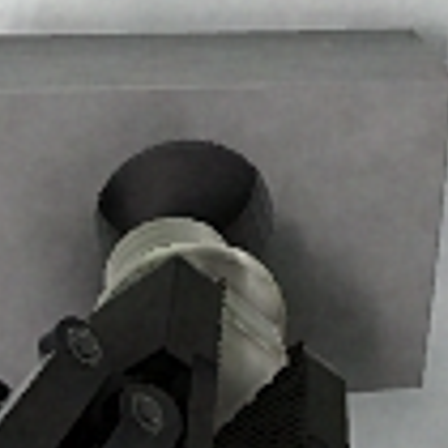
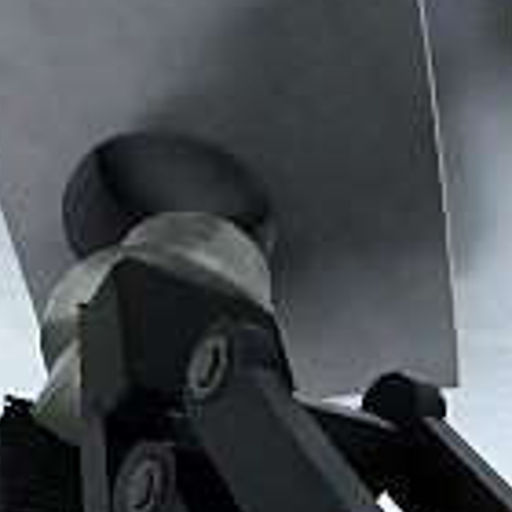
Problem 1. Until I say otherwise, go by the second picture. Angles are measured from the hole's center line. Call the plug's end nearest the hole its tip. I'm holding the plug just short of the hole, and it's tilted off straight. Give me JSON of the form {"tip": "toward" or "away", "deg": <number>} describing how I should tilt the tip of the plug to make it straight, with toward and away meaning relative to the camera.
{"tip": "toward", "deg": 4}

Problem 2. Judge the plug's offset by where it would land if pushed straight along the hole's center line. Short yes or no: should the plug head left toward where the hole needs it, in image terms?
Yes
